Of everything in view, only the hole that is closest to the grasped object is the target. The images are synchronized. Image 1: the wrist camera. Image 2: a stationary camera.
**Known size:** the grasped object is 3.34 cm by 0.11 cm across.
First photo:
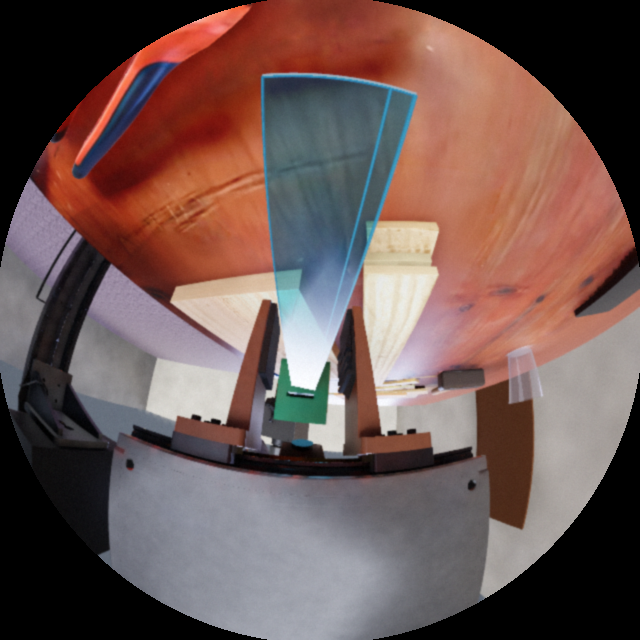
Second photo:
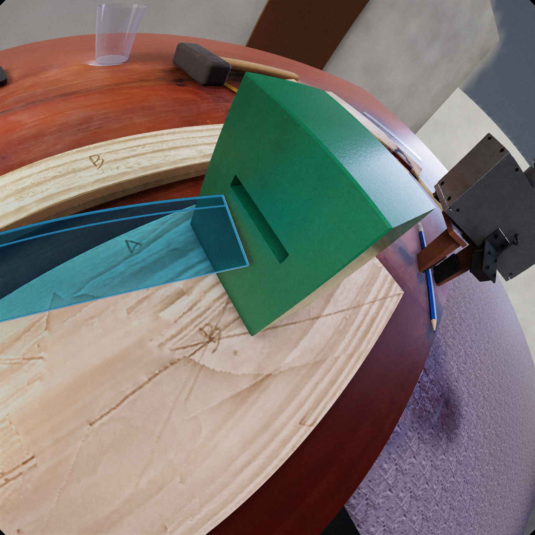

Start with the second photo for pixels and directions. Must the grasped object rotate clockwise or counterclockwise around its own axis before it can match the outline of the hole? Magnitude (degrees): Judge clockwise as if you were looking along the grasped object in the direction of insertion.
Counterclockwise, 5.9°
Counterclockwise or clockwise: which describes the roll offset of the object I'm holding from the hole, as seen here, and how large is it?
Clockwise, 5.9°.
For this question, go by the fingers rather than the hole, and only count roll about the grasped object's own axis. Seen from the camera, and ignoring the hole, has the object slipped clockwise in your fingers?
Yes
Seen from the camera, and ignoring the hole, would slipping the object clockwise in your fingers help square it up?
No
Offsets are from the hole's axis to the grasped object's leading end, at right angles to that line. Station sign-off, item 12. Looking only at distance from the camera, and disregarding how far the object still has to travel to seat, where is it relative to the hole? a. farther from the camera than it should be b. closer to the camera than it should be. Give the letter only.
a
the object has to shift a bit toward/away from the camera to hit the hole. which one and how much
toward, 11.4 mm
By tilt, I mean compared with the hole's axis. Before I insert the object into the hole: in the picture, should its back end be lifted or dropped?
Dropped
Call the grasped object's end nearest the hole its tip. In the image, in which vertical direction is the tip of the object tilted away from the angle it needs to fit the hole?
Down
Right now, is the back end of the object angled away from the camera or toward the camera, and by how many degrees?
Away from the camera, 5.7 degrees
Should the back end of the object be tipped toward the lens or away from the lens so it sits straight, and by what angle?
Toward the lens, 5.7°
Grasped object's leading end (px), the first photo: (303, 387)
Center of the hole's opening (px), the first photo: (300, 395)
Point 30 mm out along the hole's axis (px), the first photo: (296, 392)
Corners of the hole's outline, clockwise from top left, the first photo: (286, 391), (314, 394), (313, 398), (286, 396)
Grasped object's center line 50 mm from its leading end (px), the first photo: (303, 380)
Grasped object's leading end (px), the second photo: (235, 227)
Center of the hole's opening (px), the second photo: (256, 216)
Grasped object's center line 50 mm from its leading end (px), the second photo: (106, 249)
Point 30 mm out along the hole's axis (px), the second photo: (180, 235)
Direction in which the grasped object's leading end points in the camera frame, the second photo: [0.84, -0.19, 0.51]
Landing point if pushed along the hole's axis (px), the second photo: (241, 226)
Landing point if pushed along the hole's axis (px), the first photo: (303, 387)
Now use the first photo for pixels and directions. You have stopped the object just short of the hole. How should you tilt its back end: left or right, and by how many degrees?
Left, 8.1°
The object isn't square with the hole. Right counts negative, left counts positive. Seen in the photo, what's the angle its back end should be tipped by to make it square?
8.1°
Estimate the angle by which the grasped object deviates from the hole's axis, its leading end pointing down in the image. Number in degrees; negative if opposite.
1.2
